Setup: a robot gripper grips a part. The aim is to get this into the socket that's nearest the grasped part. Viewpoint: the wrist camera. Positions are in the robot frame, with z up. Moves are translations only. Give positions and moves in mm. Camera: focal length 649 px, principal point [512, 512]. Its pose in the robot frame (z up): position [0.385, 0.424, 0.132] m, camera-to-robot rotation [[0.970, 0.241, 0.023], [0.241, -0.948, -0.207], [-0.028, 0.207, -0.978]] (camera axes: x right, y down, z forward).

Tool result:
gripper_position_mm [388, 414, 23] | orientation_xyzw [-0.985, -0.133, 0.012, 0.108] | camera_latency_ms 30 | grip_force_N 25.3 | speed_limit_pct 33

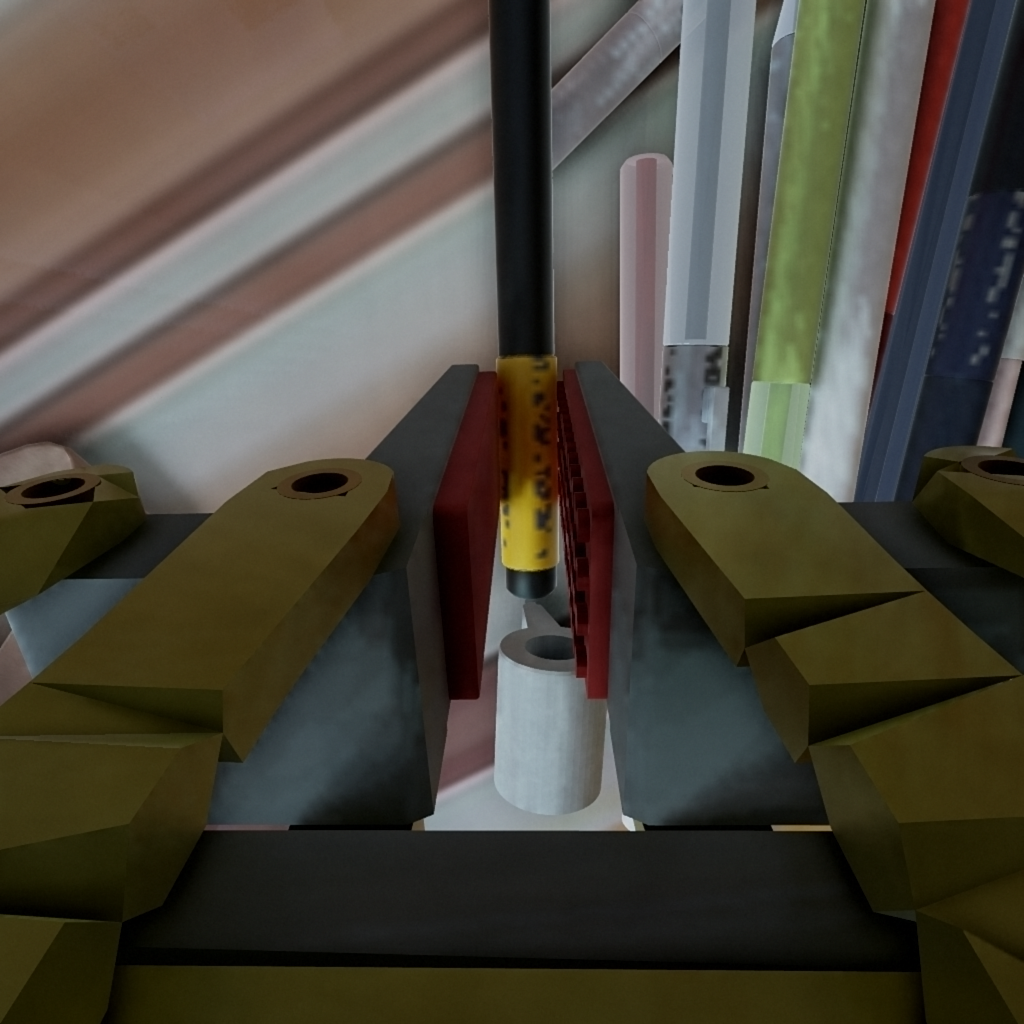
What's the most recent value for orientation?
[-0.985, -0.133, 0.012, 0.108]
